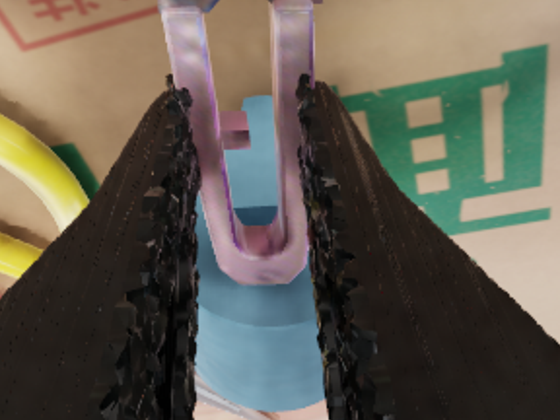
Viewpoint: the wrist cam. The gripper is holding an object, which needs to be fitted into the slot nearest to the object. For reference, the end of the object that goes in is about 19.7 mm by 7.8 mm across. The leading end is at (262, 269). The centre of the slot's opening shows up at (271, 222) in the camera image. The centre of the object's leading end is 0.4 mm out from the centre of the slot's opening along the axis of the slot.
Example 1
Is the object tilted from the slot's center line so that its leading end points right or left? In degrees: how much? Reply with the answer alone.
Right, 0.7°
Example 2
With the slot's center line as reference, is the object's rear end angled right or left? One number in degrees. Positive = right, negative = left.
-0.7
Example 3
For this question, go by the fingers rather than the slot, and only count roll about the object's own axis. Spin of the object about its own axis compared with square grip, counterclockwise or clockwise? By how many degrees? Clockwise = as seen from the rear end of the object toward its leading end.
Clockwise, 2.0°
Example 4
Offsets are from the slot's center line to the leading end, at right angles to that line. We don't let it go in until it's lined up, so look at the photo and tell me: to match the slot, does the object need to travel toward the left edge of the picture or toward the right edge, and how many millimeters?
Toward the right edge, 2.4 mm
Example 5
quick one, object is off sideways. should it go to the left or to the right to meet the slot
to the right
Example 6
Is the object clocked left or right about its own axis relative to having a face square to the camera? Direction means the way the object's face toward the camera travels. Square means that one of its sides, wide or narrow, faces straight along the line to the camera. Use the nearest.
Left
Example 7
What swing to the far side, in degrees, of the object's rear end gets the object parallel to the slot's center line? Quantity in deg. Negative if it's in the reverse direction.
-1.1
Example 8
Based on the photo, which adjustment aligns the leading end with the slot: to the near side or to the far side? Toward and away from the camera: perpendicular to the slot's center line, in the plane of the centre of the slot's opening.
Far side
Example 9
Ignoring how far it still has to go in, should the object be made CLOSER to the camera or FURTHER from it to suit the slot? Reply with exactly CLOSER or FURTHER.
FURTHER
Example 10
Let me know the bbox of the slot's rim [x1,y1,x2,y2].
[223, 203, 320, 241]
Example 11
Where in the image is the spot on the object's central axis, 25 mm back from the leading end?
(255, 193)
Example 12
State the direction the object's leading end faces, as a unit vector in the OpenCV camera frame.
[0.06, 0.73, 0.68]
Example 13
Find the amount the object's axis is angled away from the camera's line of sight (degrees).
32.1°
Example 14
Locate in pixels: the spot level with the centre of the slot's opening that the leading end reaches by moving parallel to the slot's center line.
(262, 270)
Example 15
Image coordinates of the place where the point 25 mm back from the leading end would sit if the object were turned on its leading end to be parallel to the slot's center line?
(256, 195)
